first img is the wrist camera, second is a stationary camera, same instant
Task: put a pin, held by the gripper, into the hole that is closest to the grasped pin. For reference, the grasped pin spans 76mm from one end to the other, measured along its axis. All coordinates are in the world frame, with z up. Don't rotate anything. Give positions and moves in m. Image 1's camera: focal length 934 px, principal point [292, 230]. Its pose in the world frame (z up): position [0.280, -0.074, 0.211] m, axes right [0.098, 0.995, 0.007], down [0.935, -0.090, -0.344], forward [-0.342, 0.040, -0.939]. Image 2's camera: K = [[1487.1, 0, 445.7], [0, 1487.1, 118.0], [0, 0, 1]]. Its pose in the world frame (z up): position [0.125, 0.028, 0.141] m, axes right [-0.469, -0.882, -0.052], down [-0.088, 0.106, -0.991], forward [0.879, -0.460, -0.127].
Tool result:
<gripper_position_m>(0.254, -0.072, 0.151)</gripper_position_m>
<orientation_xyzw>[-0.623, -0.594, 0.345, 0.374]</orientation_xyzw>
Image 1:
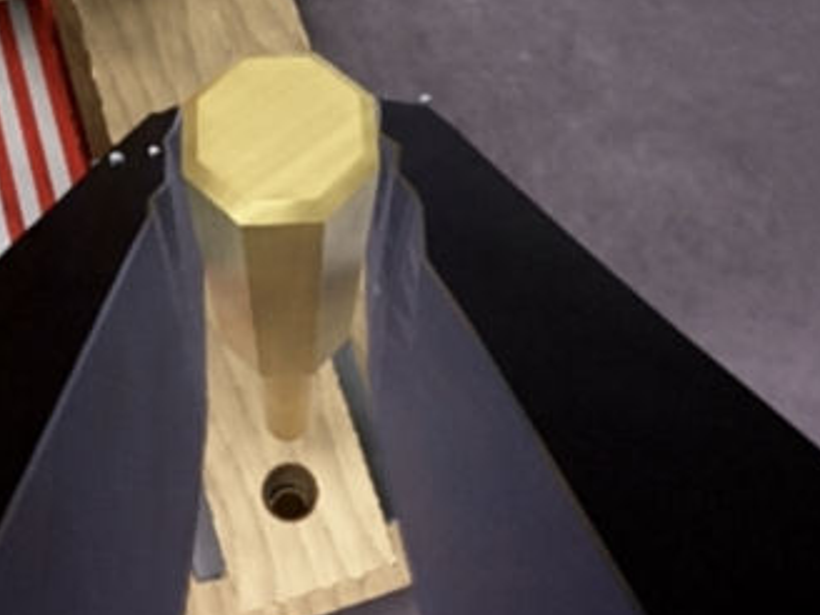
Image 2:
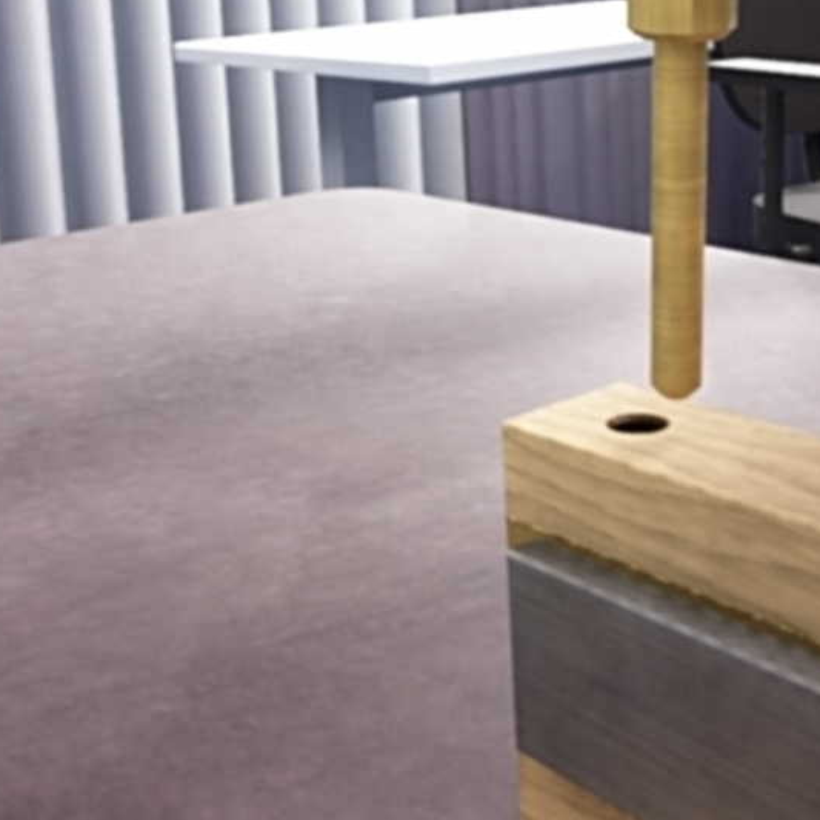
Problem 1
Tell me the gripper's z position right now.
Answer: 0.151
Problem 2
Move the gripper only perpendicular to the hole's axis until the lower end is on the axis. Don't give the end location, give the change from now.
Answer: (0.009, 0.000, 0.000)
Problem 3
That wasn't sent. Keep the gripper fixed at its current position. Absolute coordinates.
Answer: (0.254, -0.072, 0.151)
